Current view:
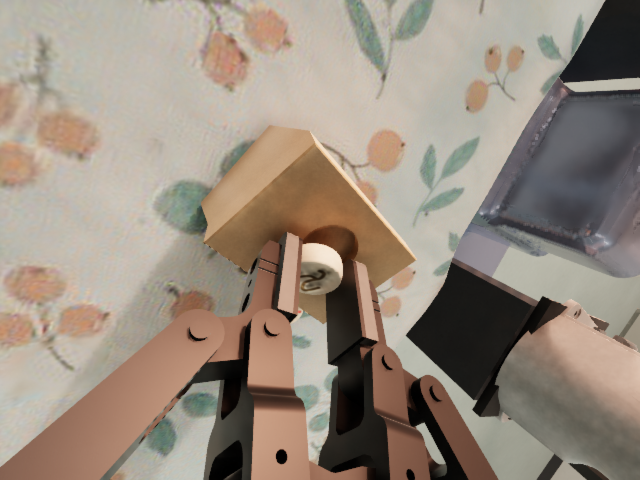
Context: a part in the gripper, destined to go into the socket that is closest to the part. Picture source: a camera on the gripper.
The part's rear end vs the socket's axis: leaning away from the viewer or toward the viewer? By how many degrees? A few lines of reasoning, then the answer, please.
Leading end at (314, 260)
10 mm back along its center line: (312, 279)
If it were straight, that would be at (318, 276)
The difference has a component of 2.8 px away from the viewer
At about 1.84 px/mm, that's 2.8 / 1.84 = 1.5 mm
Its rear end leans asin(1.5 / 10) = 9° that way, so its leading end points toward the viewer
Answer: Away, 9°
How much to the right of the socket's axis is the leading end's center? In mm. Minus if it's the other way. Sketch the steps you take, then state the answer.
Leading end at (314, 260), socket at (328, 250)
Gap along the axis ≈ 5.6 mm
Pushed straight in, it lands at (312, 252)
Its miss has a component of 16.4 px to the left
Scale that way ≈ 2.26 px/mm
Offset = 16.4 / 2.26 = 7.3 mm
Answer: -7.3
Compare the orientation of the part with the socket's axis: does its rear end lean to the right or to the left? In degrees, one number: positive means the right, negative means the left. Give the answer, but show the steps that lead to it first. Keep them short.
Leading end at (314, 260)
10 mm back along its center line: (312, 279)
If it were straight, that would be at (318, 276)
The difference has a component of 6.3 px to the left
At about 2.49 px/mm, that's 6.3 / 2.49 = 2.5 mm
Its rear end leans asin(2.5 / 10) = 14° that way, so its leading end points to the right
Answer: -14
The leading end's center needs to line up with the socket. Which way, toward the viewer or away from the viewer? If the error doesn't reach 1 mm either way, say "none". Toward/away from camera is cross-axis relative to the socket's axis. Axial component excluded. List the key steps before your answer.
Leading end at (314, 260), socket at (328, 250)
Gap along the axis ≈ 5.6 mm
Pushed straight in, it lands at (312, 252)
Its miss has a component of 2.9 px toward the viewer
Scale that way ≈ 1.77 px/mm
Offset = 2.9 / 1.77 = 1.6 mm
Answer: Away
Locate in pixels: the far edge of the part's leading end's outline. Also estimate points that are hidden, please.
(320, 276)
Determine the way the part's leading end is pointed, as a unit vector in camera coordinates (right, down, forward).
[0.05, -0.73, 0.68]
